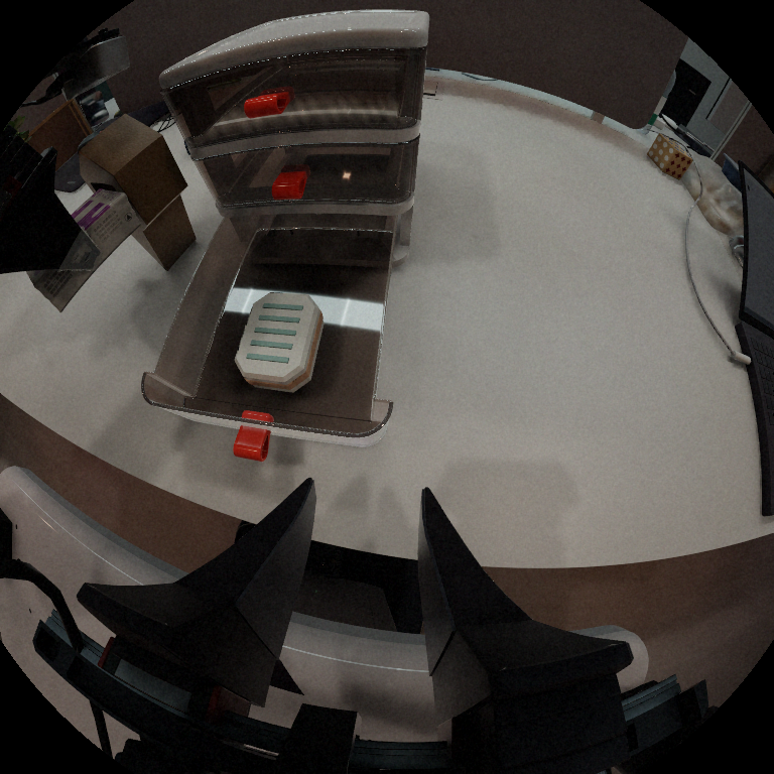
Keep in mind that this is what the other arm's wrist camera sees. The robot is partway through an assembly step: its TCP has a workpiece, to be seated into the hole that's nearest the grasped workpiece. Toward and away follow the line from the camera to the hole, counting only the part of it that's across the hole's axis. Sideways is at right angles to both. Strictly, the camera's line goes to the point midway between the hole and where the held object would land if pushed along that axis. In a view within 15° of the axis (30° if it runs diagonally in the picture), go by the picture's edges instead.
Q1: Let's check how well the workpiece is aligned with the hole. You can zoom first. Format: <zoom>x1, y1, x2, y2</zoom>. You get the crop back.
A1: <zoom>40, 140, 230, 330</zoom>
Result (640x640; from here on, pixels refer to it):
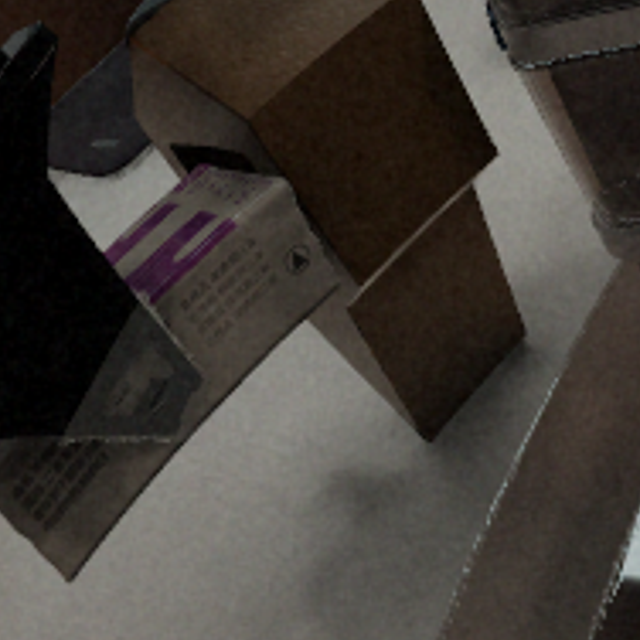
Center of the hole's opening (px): (234, 193)
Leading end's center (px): (268, 216)
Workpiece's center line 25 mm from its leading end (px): (176, 302)
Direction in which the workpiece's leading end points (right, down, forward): [0.47, -0.80, 0.38]
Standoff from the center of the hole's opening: 0.002 m
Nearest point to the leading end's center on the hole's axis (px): (229, 198)
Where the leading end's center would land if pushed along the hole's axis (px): (273, 211)
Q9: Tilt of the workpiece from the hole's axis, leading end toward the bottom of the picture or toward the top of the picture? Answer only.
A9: Down
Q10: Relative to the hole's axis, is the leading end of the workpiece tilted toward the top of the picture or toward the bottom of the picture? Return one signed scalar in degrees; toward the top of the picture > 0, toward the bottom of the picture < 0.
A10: -5
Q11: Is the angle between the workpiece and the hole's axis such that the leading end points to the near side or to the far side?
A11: Far side
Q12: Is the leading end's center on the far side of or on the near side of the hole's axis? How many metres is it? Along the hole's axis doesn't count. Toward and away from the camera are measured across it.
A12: Hard to tell from this view: probably between 0.023 m to the near side and 0.009 m to the near side. I'd look again from closer, or from another side.
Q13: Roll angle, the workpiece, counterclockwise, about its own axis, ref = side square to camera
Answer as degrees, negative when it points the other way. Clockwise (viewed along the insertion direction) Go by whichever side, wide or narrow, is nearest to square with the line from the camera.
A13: -20
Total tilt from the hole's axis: 6°
